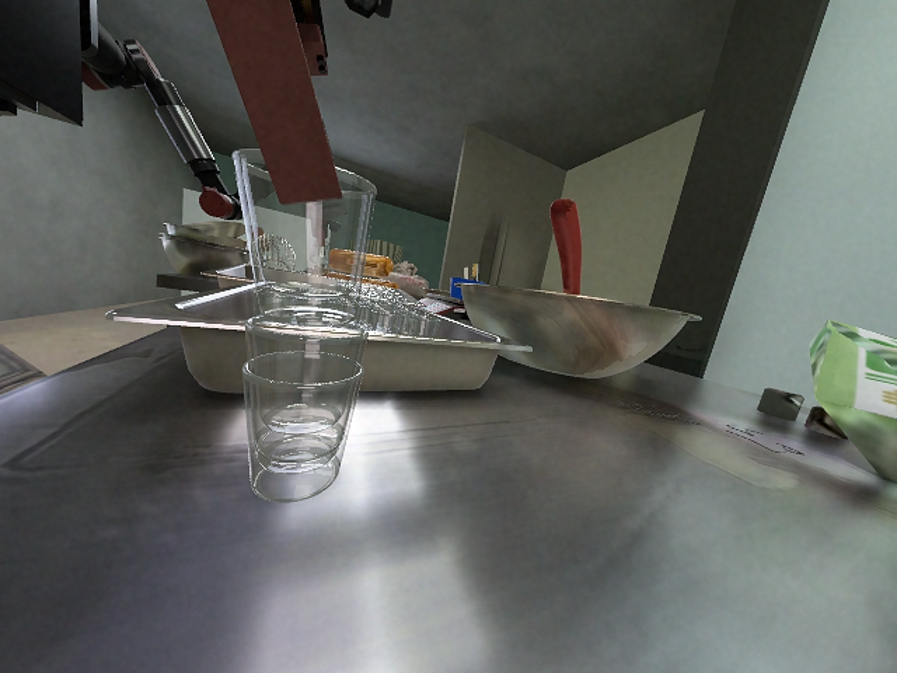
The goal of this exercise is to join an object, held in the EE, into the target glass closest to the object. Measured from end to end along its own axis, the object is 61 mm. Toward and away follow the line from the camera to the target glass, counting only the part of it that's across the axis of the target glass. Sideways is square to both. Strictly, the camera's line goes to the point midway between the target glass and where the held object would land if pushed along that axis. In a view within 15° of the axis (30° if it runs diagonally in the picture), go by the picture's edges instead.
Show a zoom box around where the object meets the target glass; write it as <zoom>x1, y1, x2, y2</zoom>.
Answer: <zoom>170, 150, 420, 400</zoom>
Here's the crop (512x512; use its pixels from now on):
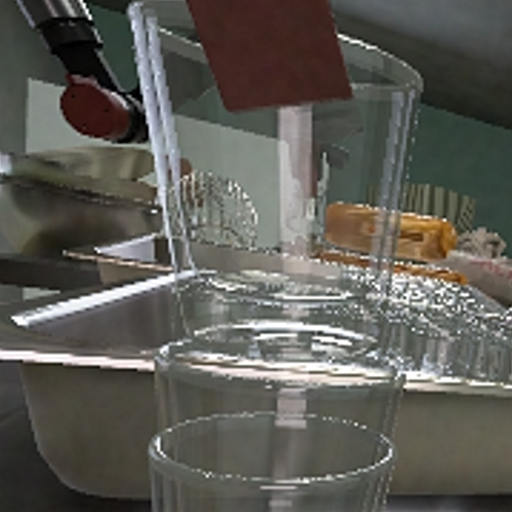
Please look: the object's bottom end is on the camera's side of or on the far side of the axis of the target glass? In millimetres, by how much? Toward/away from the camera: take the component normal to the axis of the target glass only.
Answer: Hard to tell from this view: somewhere between 7.0 mm to the camera's side and 9.0 mm to the far side. A closer look or another angle would help.
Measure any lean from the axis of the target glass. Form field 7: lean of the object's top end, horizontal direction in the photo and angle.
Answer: Left, 5°
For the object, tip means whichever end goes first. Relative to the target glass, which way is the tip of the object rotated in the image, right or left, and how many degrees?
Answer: Right, 5 degrees
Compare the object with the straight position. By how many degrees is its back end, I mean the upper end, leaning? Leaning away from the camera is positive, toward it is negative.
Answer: -5°
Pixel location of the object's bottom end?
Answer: (291, 340)
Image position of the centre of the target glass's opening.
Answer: (292, 359)
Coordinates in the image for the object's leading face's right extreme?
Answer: (381, 343)
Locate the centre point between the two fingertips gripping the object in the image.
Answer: (311, 120)
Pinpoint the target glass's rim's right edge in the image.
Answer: (397, 369)
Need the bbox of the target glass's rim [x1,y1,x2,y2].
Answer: [166, 340, 398, 383]
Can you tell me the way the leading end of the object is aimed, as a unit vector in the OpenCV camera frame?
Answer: [-0.13, 0.95, 0.28]
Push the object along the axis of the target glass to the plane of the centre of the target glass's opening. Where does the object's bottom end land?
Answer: (289, 359)
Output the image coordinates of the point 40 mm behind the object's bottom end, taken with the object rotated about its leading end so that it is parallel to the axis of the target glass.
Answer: (308, 162)
